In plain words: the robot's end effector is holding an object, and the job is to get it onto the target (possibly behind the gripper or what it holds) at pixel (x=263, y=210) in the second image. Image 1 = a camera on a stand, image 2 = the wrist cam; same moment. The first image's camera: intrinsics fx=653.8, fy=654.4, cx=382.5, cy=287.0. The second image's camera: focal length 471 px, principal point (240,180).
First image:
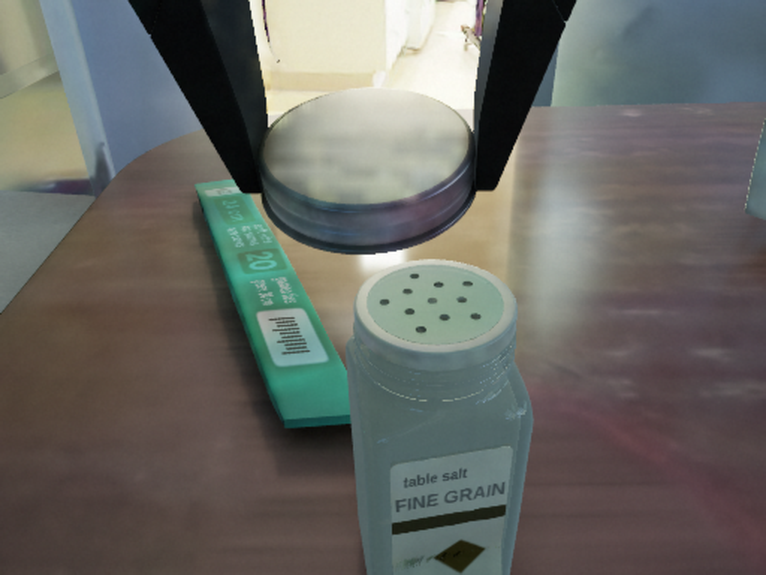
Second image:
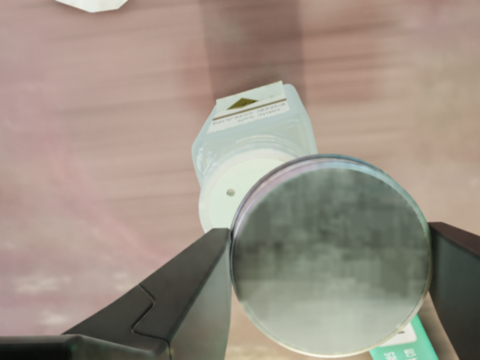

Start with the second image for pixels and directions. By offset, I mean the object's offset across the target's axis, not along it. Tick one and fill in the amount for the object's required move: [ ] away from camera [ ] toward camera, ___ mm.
Away from camera, 2 mm
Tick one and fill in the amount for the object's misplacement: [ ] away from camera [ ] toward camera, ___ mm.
Toward camera, 2 mm
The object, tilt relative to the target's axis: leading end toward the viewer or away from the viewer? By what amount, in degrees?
away, 12°
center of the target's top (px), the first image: (433,300)
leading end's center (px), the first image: (369,183)
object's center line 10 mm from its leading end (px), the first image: (366,142)
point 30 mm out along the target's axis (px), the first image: (436,185)
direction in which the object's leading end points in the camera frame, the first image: [0.04, 0.70, 0.72]
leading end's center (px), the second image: (324,249)
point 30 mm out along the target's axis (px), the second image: (263,259)
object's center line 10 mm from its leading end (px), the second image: (330,262)
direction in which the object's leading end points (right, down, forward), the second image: [0.05, -0.12, 0.99]
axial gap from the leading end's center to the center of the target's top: 3.2 cm
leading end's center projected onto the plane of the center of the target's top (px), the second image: (311,199)
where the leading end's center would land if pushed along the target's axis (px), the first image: (373,308)
